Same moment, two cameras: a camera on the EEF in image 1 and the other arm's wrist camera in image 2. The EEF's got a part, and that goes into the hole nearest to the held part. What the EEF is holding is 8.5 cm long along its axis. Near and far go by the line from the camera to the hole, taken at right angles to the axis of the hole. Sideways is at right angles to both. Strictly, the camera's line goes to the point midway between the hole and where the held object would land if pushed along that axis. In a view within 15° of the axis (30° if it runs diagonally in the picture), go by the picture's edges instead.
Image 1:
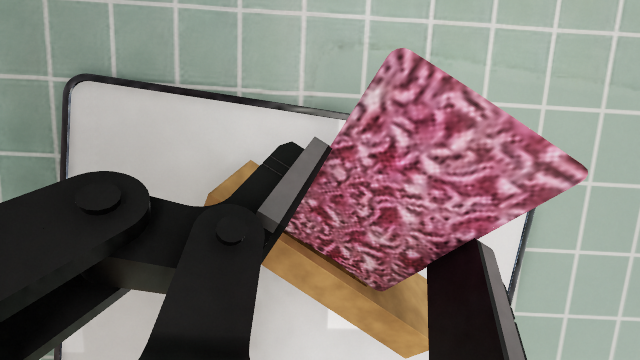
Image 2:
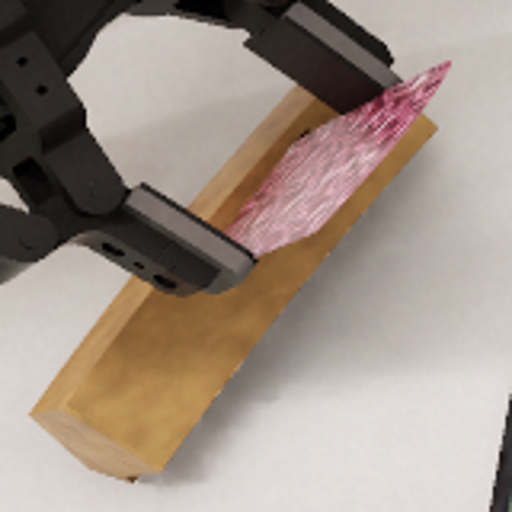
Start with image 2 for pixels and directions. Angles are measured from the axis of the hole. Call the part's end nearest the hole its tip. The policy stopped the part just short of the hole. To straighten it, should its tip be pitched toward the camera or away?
Its tip should be pitched toward the camera.
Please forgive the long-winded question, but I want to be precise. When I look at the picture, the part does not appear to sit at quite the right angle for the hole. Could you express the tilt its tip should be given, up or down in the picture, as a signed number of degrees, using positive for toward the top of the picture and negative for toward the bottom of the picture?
+7°
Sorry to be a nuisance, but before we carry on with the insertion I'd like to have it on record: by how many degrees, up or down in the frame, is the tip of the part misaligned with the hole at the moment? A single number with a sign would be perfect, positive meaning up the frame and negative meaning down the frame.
-7°
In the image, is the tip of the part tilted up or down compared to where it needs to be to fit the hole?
down
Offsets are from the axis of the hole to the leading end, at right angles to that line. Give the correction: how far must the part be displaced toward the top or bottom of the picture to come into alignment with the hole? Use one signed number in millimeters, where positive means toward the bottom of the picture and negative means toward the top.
-1.9 mm
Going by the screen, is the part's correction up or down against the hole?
The correction is up on the screen.
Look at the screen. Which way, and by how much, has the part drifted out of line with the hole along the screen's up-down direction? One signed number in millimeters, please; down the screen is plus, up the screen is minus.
+1.9 mm
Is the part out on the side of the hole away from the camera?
No
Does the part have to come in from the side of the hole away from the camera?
No
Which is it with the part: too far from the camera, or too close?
Too close to the camera, 6.5 mm.
